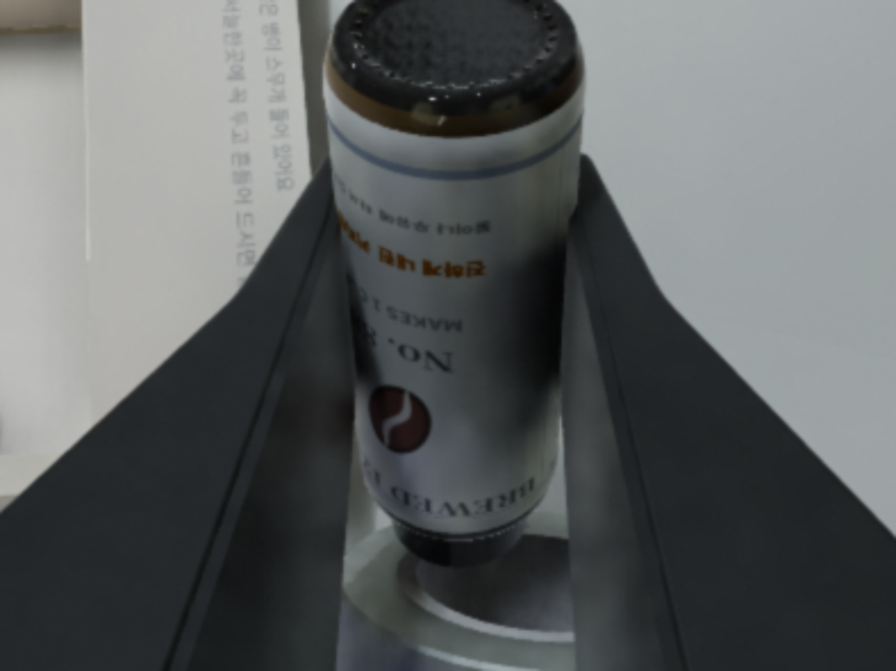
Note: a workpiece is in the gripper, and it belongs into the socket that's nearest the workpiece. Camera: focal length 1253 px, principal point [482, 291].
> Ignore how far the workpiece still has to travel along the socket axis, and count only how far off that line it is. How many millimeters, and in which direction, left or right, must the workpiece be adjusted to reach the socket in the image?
10 mm, right
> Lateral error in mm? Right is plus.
-10 mm
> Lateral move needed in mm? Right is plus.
10 mm
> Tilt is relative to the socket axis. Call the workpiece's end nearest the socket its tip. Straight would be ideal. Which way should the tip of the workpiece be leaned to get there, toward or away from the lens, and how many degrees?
Toward the lens, 34°
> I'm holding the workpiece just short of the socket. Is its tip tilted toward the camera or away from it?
Away from the camera.
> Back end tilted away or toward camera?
toward
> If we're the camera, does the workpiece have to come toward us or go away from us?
toward us
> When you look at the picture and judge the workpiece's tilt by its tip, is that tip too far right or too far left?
The tip is too far right.
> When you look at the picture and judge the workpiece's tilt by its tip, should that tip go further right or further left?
The tip should go further left.
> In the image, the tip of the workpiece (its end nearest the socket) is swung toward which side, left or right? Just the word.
right
